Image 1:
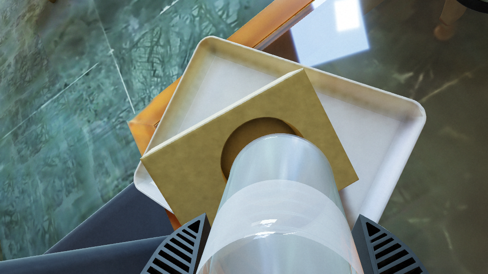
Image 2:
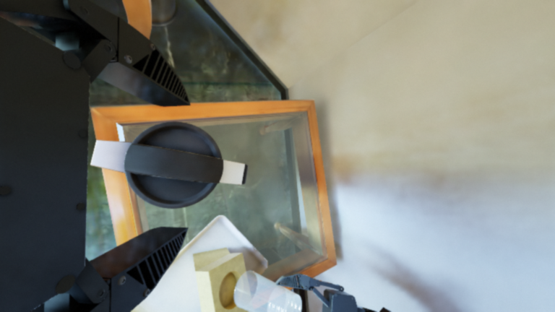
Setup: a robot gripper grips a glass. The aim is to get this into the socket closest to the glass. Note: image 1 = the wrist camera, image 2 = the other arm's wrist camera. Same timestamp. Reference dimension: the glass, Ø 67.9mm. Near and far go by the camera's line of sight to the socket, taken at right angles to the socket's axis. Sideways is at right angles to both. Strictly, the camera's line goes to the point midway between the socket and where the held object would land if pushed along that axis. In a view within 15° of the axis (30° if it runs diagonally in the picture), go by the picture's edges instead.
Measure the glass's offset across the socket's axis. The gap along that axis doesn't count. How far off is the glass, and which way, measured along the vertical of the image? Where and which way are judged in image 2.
3.8 mm toward the top
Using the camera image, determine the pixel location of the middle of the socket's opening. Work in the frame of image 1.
[265, 162]
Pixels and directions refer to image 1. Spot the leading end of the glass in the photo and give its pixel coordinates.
[280, 184]
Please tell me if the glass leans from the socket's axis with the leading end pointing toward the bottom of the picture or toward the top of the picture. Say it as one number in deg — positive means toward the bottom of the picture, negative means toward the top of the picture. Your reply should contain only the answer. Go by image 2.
-13
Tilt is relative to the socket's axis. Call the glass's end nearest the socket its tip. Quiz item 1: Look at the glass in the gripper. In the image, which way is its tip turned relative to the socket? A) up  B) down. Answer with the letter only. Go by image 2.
A
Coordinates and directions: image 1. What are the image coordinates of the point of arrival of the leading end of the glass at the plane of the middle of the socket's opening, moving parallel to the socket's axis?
[270, 171]
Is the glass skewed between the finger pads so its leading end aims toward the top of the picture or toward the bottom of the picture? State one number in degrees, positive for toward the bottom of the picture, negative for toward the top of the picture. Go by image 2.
-1
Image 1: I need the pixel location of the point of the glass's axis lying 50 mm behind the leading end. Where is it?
[279, 214]
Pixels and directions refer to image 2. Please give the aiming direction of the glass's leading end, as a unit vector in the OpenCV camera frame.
[-0.78, 0.10, 0.62]
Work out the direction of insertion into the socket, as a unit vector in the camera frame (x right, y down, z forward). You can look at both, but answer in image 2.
[-0.80, 0.30, 0.52]
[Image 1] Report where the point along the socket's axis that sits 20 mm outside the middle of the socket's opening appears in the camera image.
[270, 168]
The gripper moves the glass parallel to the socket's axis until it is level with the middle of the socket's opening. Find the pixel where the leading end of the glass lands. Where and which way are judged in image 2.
[234, 287]
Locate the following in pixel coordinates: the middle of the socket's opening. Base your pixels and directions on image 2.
[232, 289]
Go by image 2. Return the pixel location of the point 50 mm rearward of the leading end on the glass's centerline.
[263, 296]
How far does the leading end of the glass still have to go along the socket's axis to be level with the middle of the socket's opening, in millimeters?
Hard to tell from this far: roughly 18 to 72 mm. A closer look would help.
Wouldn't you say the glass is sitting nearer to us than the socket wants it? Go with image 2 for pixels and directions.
No
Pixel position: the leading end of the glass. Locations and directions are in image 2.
[246, 288]
